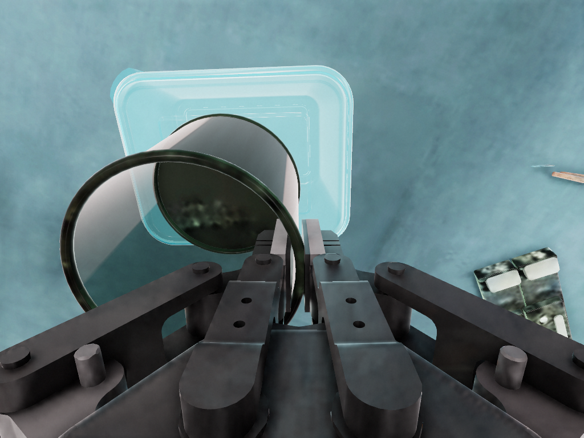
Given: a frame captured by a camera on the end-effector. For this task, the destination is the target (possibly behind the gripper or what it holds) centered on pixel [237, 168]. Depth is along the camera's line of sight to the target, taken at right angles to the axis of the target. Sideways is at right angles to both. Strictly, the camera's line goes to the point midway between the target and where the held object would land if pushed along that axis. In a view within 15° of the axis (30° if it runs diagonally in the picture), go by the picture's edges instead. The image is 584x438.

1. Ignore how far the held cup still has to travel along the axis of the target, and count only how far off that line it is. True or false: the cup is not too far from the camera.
False

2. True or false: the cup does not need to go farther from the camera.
True

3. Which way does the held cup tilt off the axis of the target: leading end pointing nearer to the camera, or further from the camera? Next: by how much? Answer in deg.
4° further

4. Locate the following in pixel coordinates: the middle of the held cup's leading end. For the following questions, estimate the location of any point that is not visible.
(227, 187)

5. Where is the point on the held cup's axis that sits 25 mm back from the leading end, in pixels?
(219, 203)

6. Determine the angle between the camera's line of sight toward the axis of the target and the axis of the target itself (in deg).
23

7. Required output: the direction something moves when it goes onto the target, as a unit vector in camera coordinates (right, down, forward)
[0.05, -0.46, 0.89]

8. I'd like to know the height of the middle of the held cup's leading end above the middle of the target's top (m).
0.0218

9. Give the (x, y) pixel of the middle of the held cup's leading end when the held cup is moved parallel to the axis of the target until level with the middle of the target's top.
(234, 174)
